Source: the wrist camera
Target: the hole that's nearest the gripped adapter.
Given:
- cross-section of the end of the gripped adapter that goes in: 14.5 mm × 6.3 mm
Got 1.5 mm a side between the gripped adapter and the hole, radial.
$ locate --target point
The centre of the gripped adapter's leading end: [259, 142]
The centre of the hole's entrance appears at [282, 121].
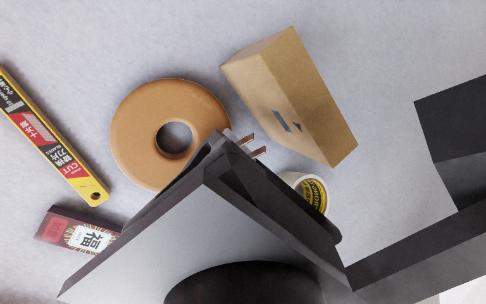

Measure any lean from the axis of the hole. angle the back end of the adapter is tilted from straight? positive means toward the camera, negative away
-32°
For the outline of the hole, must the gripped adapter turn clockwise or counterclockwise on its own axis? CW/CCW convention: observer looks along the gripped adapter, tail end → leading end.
counterclockwise
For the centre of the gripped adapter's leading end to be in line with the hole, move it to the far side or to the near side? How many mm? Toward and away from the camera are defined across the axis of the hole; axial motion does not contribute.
Unclear from this view: somewhere between 5 mm to the near side and 5 mm to the far side. A closer look or another angle would help.
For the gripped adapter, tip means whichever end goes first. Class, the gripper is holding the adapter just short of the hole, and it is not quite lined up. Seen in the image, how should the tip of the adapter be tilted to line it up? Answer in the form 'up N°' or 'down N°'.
up 13°
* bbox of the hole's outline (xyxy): [271, 110, 292, 133]
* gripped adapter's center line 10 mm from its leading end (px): [247, 149]
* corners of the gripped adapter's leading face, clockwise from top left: [253, 132], [266, 146], [266, 152], [252, 138]
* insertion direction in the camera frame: [0.75, -0.66, 0.08]
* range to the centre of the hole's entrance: 16.0 cm
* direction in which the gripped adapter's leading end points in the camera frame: [0.79, -0.41, -0.46]
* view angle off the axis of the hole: 74°
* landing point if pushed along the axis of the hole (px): [282, 122]
